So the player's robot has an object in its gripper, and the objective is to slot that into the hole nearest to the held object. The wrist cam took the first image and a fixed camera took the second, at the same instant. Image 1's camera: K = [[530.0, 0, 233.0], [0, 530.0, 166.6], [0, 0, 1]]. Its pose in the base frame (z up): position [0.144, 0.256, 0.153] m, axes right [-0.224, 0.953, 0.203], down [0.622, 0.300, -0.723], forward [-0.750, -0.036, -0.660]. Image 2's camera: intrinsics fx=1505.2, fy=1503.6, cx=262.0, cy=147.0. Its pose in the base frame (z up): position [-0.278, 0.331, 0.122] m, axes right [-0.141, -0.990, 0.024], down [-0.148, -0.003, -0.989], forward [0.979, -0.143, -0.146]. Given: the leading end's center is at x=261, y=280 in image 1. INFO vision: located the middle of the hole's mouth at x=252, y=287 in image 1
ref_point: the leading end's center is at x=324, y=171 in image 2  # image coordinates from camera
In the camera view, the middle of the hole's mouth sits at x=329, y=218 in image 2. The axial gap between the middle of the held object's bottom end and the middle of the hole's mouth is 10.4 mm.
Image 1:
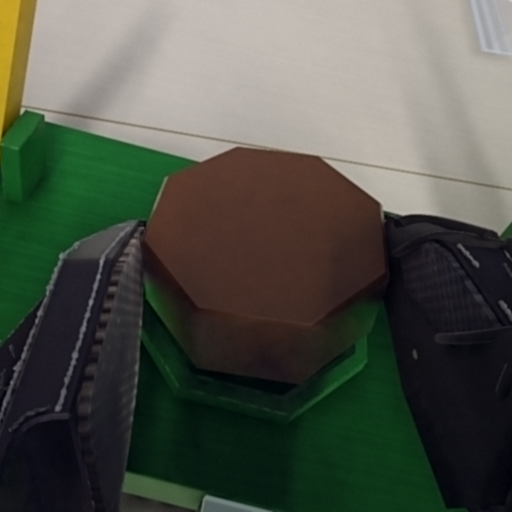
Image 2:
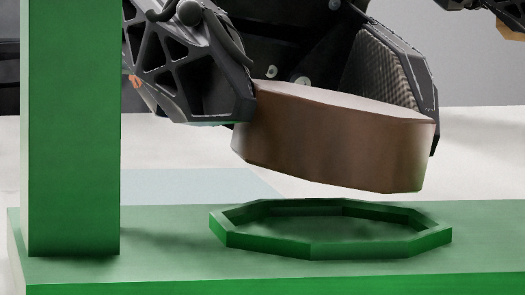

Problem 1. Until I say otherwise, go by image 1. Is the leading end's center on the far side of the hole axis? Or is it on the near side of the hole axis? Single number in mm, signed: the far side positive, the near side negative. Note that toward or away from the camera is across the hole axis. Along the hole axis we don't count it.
-5.5

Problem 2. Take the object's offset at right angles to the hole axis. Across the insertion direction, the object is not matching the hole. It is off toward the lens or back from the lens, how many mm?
Toward the lens, 5.5 mm.

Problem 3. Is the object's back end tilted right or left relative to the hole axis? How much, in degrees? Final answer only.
10 degrees left

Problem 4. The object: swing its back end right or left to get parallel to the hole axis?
right
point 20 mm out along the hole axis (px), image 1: x=275, y=231
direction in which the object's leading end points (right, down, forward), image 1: [-0.03, 0.77, 0.64]
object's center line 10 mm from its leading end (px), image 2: x=332, y=131
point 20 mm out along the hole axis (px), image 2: x=331, y=135
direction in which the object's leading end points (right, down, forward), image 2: [-0.20, 0.97, 0.12]
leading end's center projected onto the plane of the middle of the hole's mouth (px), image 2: x=322, y=213
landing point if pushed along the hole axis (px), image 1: x=250, y=307
